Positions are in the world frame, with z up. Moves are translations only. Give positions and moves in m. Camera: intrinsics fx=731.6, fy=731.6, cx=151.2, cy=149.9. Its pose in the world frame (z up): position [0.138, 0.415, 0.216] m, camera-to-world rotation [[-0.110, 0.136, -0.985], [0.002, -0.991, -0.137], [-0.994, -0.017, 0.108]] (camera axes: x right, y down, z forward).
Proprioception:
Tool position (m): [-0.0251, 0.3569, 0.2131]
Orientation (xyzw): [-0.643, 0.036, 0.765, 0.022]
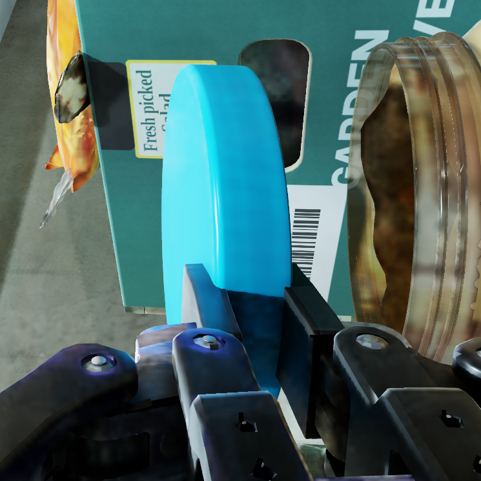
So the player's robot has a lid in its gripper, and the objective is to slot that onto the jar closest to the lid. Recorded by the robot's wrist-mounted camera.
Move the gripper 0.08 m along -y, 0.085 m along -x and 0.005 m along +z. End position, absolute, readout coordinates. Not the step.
[-0.1101, 0.2769, 0.2181]
